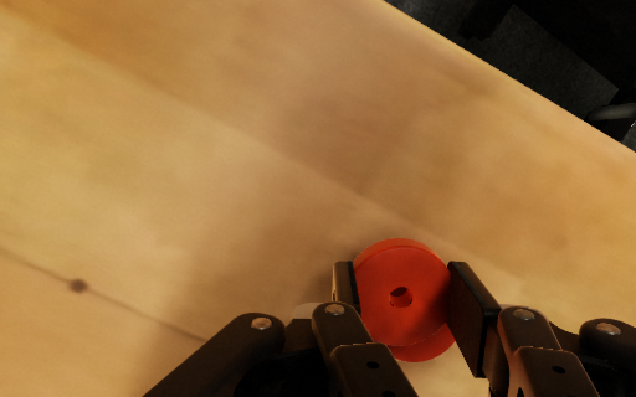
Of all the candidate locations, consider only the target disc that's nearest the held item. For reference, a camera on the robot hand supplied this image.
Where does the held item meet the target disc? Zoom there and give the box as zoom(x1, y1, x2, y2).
zoom(270, 137, 530, 397)
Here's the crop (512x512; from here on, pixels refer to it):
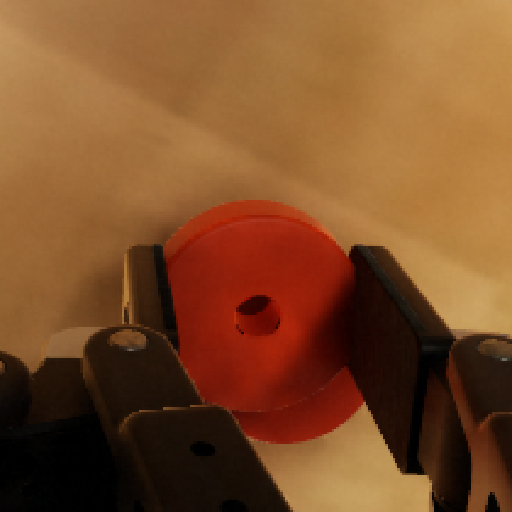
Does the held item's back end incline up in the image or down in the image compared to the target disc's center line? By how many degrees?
Down, 7 degrees
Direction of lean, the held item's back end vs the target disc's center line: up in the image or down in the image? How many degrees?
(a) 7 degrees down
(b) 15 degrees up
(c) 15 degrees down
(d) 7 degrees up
a
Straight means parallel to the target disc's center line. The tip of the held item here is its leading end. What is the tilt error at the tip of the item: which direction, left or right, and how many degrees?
Right, 6°
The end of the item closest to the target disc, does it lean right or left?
It leans right.
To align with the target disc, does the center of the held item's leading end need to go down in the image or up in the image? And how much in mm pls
Down, 13.4 mm
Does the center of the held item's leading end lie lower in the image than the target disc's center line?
No
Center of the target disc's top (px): [291, 353]
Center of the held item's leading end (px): [249, 295]
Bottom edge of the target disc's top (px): [289, 446]
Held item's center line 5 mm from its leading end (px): [253, 306]
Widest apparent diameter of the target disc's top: 196 px
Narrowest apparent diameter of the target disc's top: 182 px
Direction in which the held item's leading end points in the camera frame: [0.00, -0.24, 0.97]
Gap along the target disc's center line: 5.4 mm
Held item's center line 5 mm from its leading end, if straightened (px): [257, 303]
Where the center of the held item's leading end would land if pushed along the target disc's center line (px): [241, 286]
